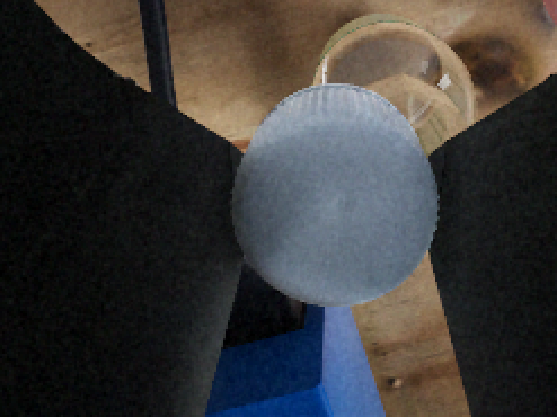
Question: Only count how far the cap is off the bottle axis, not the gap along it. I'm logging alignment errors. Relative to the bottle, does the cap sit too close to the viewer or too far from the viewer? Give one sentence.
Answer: It sits too close to the viewer.

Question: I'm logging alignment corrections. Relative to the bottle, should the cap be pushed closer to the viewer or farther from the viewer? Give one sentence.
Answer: It should be pushed farther from the viewer.

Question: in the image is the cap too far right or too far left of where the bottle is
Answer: too far left

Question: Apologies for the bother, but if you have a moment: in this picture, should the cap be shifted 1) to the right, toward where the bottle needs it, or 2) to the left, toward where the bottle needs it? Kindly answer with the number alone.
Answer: 1
